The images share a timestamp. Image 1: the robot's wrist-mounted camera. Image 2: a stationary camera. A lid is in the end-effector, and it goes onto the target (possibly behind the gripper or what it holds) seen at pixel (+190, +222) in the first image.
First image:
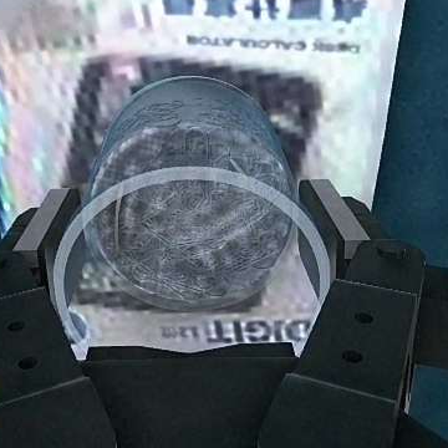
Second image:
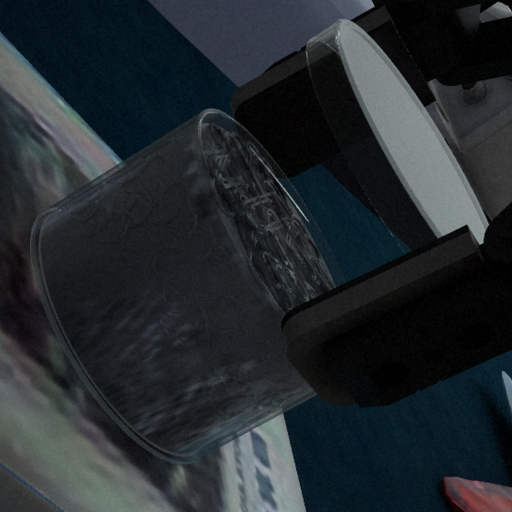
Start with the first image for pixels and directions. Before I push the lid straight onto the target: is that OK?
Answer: Yes. It's lined up and straight, so push it straight on.
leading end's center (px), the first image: [190, 273]
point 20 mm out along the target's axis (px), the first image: [191, 265]
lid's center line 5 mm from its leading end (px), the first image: [190, 287]
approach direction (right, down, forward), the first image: [0.04, -0.38, 0.92]
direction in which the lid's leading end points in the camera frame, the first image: [0.03, -0.41, 0.91]
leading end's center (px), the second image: [394, 176]
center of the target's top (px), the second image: [288, 238]
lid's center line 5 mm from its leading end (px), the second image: [417, 162]
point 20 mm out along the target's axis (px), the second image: [377, 186]
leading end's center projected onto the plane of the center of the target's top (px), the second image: [288, 238]
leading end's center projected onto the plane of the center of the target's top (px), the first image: [190, 221]
